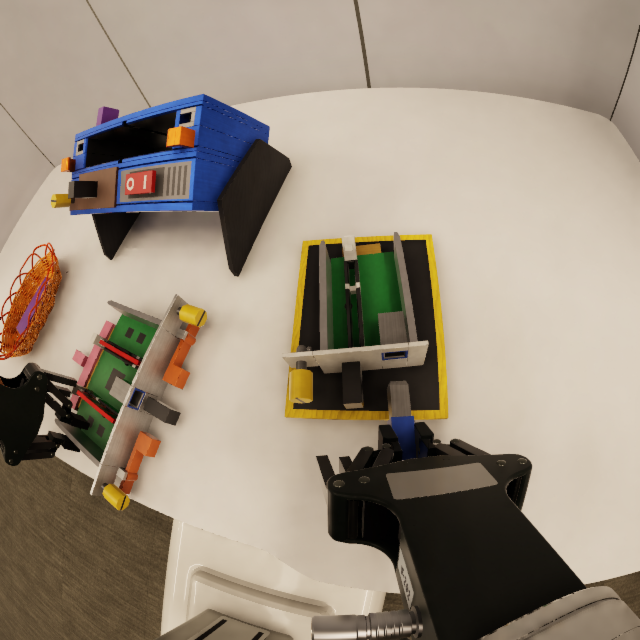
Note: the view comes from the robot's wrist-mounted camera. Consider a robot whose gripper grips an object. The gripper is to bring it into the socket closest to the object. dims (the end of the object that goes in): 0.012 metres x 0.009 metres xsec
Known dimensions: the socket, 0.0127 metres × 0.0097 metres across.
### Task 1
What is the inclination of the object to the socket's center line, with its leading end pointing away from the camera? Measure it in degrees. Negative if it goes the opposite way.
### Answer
2
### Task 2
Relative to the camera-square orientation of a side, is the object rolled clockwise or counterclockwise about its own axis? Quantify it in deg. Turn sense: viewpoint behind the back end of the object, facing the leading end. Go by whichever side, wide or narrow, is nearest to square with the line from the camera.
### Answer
14° clockwise
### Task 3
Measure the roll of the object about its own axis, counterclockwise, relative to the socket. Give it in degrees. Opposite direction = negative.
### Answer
-12
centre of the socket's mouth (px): (394, 355)
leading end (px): (397, 382)
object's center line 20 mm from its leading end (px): (399, 413)
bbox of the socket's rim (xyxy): [384, 351, 405, 359]
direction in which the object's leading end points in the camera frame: [-0.01, -0.87, 0.49]
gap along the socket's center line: 17.5 mm
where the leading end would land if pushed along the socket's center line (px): (394, 356)
